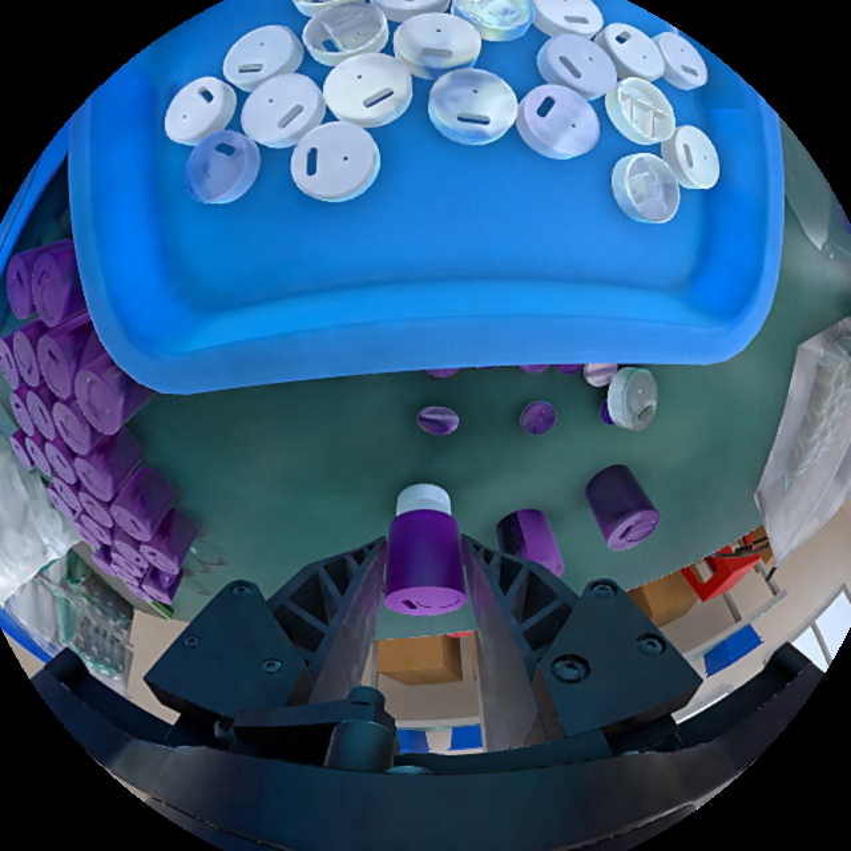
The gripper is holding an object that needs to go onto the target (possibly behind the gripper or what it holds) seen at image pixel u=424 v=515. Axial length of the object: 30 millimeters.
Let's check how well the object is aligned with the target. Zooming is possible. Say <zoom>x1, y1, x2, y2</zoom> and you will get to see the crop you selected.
<zoom>310, 410, 530, 630</zoom>
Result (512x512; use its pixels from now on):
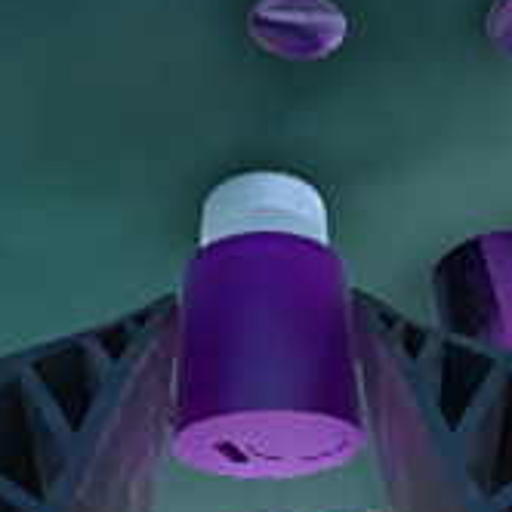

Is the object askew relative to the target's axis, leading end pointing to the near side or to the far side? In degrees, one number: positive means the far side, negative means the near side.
-3.9

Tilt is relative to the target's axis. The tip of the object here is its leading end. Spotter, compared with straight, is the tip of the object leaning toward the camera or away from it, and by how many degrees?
Toward the camera, 3.9°

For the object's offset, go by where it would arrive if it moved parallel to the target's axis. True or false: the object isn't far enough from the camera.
True

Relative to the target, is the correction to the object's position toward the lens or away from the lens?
Away from the lens
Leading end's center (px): (263, 279)
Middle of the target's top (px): (265, 246)
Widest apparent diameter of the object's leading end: 165 px
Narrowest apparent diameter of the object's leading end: 91 px
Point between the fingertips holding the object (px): (266, 337)
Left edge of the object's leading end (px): (181, 281)
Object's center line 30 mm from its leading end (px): (268, 447)
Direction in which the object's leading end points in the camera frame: [-0.03, -0.61, 0.79]
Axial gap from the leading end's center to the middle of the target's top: 11.8 mm
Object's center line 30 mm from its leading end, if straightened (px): (268, 442)
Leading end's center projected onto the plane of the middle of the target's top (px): (262, 227)
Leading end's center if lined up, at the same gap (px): (266, 298)
